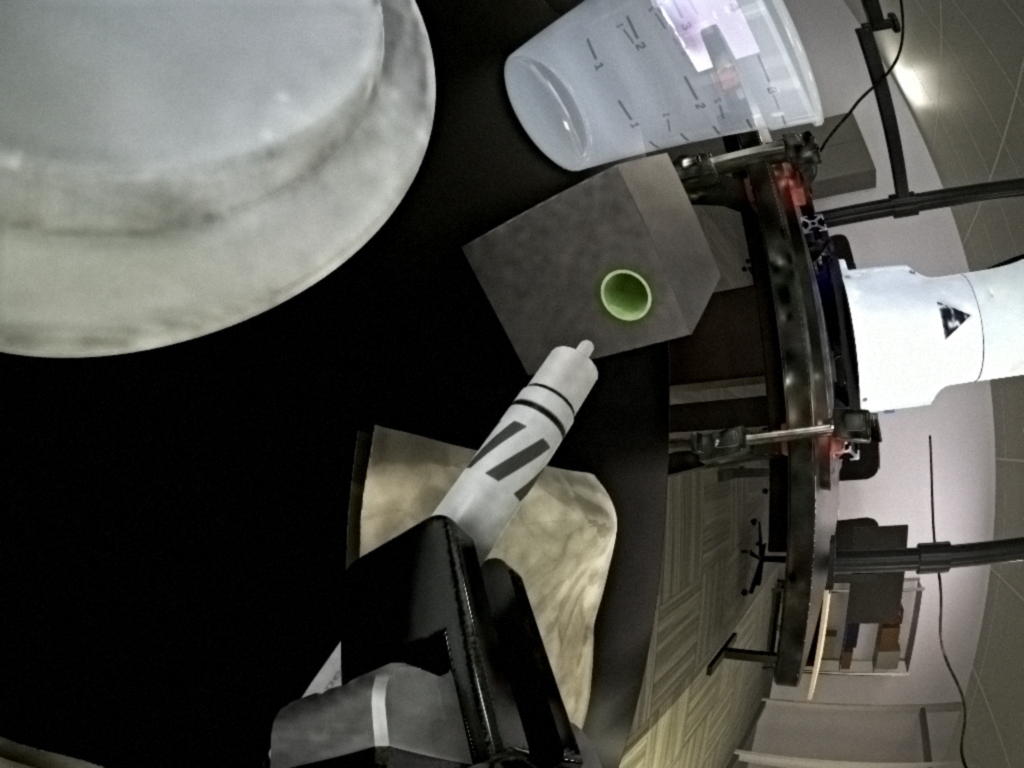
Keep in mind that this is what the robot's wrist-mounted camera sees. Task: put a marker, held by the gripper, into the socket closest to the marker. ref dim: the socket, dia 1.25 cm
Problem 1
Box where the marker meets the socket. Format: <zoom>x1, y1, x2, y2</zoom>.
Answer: <zoom>420, 230, 740, 550</zoom>
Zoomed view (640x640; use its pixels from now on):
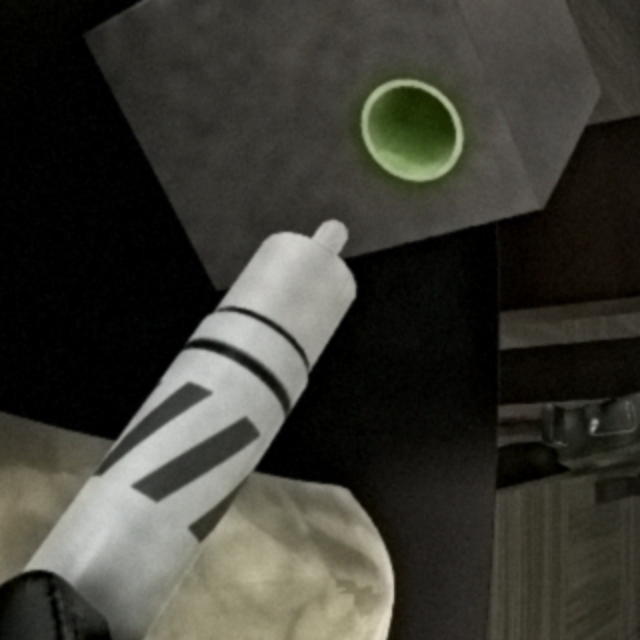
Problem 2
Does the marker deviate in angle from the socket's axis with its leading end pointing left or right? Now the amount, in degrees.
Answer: Right, 1°
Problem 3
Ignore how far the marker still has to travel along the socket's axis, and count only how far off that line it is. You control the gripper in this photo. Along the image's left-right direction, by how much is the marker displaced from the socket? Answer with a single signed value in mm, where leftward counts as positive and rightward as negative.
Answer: -2 mm
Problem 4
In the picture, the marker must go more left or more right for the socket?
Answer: More left
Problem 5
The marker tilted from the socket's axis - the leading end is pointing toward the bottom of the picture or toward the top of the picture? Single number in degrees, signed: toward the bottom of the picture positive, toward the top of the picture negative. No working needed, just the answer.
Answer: -18
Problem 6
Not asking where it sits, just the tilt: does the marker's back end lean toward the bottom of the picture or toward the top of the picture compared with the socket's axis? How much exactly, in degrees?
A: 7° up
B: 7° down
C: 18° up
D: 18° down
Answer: D
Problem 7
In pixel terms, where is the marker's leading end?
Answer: (339, 224)
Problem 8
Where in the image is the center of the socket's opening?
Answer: (411, 131)
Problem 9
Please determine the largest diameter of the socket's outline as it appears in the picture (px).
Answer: 94 px
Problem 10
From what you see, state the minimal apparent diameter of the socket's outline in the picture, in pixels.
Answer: 81 px
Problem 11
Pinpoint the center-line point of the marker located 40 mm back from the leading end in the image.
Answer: (133, 533)
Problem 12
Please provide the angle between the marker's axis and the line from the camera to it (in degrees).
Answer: 53°
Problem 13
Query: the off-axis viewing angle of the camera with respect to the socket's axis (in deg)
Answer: 29°
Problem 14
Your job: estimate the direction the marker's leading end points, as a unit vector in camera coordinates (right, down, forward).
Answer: [0.53, -0.71, 0.46]
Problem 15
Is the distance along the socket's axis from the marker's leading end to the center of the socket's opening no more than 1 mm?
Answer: No
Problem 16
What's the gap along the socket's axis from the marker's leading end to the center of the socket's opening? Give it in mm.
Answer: 28 mm
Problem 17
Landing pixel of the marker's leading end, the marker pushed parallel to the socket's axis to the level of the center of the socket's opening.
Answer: (422, 135)
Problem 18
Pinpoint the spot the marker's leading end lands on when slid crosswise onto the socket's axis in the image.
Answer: (325, 218)
